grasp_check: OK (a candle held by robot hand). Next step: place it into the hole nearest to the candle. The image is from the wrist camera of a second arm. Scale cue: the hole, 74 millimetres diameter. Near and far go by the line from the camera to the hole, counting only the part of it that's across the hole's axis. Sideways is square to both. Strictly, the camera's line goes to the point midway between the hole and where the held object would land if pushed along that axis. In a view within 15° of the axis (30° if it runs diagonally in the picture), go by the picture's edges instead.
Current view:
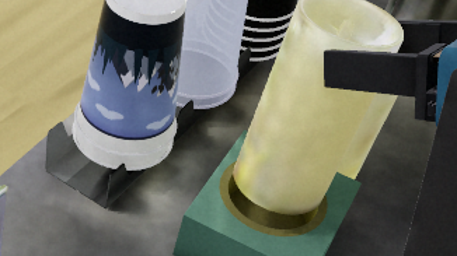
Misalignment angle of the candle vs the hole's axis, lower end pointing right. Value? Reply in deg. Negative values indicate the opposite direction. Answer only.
-2
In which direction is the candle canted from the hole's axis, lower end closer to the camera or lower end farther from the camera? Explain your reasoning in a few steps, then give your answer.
If it were straight, the candle would be seen about 47° from end-on
It's seen about 55° from end-on
Its top leans 55 - 47 = 8° farther from the camera, so its lower end points closer to the camera
Answer: Closer
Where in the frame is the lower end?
(277, 184)
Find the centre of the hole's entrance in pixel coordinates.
(273, 194)
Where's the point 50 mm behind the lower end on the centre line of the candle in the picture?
(299, 134)
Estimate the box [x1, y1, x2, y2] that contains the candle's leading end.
[233, 155, 321, 215]
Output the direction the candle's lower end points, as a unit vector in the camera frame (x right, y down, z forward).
[-0.19, 0.70, 0.69]
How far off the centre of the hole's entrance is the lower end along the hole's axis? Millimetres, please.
12.6 mm
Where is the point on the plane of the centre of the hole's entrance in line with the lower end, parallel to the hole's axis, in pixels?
(272, 195)
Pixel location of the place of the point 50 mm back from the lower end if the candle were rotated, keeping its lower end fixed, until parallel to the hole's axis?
(295, 138)
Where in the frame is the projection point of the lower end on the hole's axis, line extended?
(277, 183)
